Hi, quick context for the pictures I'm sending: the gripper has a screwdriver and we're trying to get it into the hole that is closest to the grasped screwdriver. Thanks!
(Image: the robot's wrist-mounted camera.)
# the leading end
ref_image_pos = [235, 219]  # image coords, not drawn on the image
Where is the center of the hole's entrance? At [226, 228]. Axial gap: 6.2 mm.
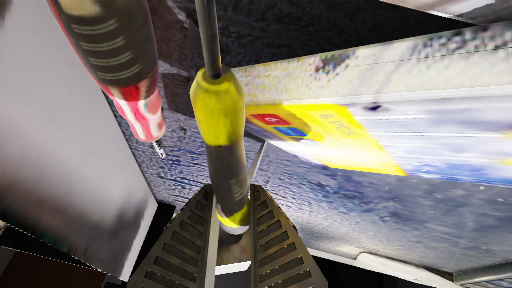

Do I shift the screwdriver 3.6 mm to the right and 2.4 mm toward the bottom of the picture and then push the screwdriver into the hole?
No. That move goes the wrong way. Swing the screwdriver's tail end 5° to the right, pivoting on its leading end. Move the screwdriver 3.6 mm to the left and 2.4 mm toward the bottom of the picture. Then slide it straight in.
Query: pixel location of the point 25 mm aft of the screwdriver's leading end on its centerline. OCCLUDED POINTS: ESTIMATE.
[232, 201]
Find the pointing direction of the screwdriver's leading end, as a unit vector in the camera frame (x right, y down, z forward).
[-0.02, 0.52, 0.86]
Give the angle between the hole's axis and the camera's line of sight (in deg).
14°
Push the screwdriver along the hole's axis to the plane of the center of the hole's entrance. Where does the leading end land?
[234, 223]
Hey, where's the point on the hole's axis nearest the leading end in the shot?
[227, 224]
